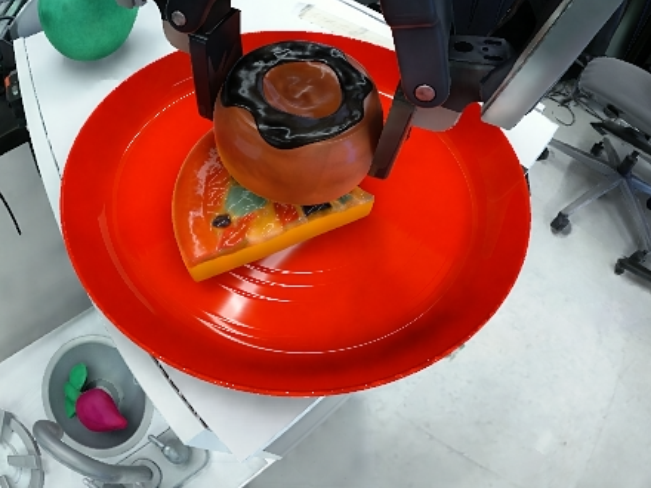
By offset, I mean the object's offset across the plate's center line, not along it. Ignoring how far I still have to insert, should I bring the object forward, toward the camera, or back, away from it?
I should bring it back.
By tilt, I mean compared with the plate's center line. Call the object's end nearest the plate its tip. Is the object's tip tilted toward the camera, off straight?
No.
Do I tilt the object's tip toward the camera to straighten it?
Yes.
